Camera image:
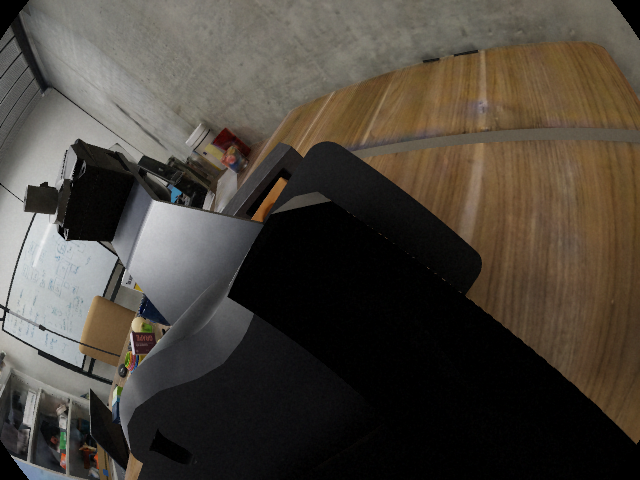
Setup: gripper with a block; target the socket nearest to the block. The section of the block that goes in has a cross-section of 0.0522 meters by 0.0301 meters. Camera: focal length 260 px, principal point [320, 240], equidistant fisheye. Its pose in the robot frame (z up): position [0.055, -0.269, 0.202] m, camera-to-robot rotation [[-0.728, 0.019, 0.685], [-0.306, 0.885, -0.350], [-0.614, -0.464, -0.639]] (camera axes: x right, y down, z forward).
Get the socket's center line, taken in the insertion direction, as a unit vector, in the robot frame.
[0.86, -0.51, 0.00]
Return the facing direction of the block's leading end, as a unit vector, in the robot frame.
[0.81, -0.58, 0.04]
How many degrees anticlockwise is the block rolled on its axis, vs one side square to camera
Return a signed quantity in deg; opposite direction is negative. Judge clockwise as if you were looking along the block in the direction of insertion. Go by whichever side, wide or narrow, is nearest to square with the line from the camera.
20.7
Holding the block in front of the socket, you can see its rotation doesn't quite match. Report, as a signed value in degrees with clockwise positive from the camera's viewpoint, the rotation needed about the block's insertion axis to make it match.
+7.6 degrees
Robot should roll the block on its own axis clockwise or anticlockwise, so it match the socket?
clockwise
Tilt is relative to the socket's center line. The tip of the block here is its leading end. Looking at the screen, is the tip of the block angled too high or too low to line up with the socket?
Too high
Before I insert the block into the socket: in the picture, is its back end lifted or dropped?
Dropped
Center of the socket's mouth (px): [277, 199]
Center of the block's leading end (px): [277, 205]
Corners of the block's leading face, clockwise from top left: [281, 174], [305, 190], [274, 232], [249, 220]
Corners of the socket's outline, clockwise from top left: [284, 165], [308, 187], [271, 231], [245, 213]
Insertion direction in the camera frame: [-0.47, -0.44, 0.77]
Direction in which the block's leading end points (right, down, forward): [-0.44, -0.52, 0.73]
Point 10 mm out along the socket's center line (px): [281, 203]
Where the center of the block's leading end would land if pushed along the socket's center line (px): [275, 202]
